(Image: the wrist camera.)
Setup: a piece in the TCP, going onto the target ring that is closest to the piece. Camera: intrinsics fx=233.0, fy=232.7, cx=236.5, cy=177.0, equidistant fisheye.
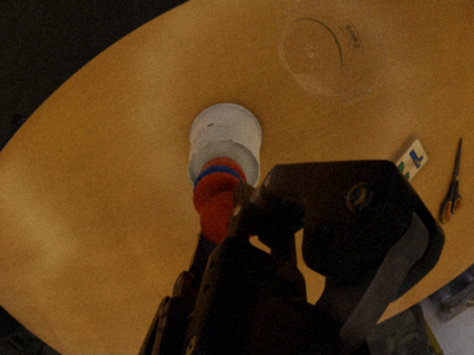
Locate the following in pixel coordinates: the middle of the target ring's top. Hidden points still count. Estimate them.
[220, 202]
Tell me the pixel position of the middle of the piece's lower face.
[229, 215]
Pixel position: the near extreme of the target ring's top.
[220, 177]
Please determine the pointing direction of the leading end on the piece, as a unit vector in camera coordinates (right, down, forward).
[-0.23, -0.48, 0.85]
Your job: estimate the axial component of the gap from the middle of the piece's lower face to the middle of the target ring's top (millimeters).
15.4 mm
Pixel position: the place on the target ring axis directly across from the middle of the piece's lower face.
[219, 215]
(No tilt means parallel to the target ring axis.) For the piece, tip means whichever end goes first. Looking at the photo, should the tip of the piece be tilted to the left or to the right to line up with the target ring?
To the right.
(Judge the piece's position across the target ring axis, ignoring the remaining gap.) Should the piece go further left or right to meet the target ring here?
left
